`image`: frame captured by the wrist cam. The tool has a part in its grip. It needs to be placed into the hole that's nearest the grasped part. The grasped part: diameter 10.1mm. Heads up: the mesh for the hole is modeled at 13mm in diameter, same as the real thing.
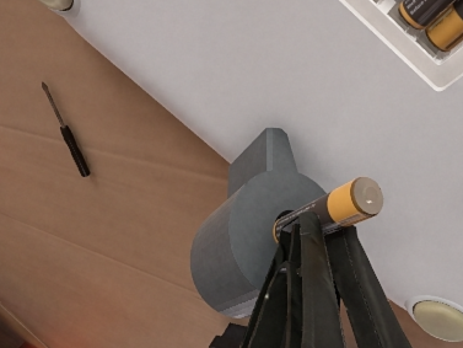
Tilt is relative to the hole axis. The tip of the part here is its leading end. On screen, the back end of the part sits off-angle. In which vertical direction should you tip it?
Up
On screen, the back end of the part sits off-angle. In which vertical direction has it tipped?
Down
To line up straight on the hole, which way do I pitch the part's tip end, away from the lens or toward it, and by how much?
Toward the lens, 3°
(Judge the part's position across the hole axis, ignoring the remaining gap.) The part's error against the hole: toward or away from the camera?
Toward
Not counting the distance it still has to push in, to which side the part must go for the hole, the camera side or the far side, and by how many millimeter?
To the far side, 3.5 mm.
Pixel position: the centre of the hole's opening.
x=291, y=229
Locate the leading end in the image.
x=285, y=233
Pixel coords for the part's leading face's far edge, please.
x=297, y=226
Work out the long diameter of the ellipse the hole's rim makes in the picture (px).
40 px
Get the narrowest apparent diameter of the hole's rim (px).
33 px
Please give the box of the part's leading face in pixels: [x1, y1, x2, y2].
[271, 217, 299, 249]
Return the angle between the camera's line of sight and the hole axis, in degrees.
34°
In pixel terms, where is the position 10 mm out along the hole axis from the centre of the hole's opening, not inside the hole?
x=307, y=220
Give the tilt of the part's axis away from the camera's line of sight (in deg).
30°
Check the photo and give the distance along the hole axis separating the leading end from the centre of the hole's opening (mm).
1.1 mm
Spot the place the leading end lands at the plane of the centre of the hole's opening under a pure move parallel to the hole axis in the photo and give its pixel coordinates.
x=284, y=234
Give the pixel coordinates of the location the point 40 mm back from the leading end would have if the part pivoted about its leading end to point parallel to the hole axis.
x=360, y=189
